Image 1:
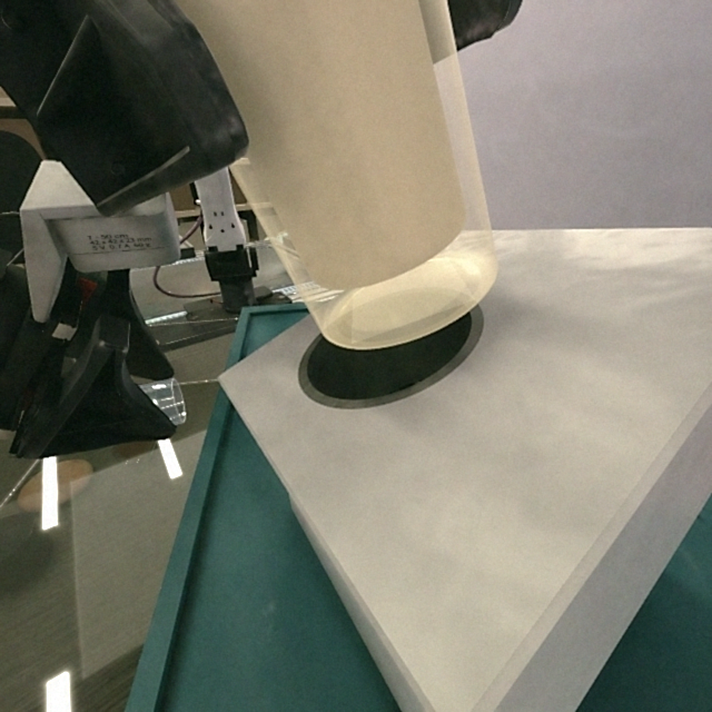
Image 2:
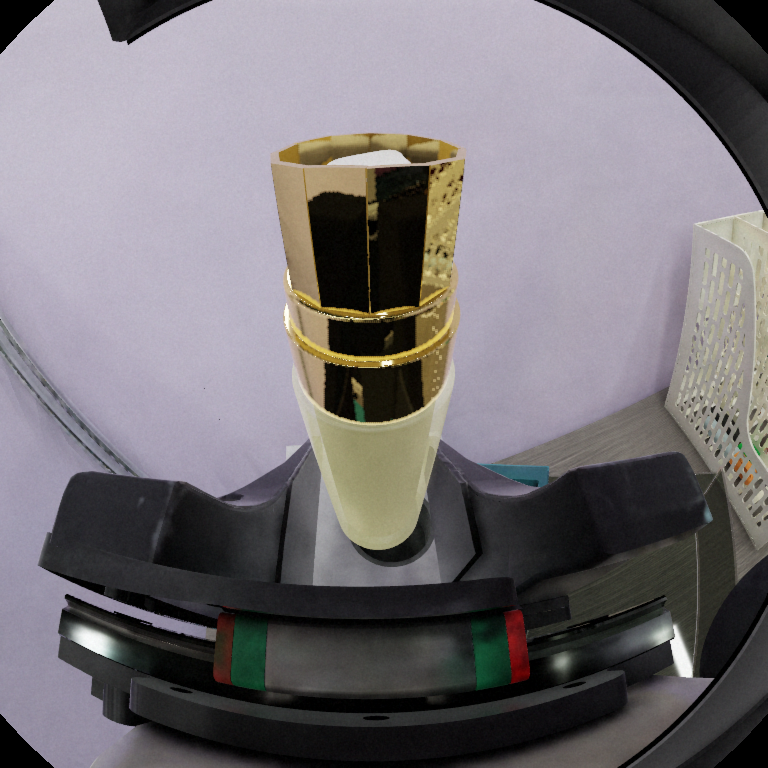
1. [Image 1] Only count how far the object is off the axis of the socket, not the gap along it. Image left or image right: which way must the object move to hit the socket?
Image left
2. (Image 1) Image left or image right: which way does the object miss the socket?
Image right
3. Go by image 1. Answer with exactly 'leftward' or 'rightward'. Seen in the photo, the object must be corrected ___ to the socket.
leftward
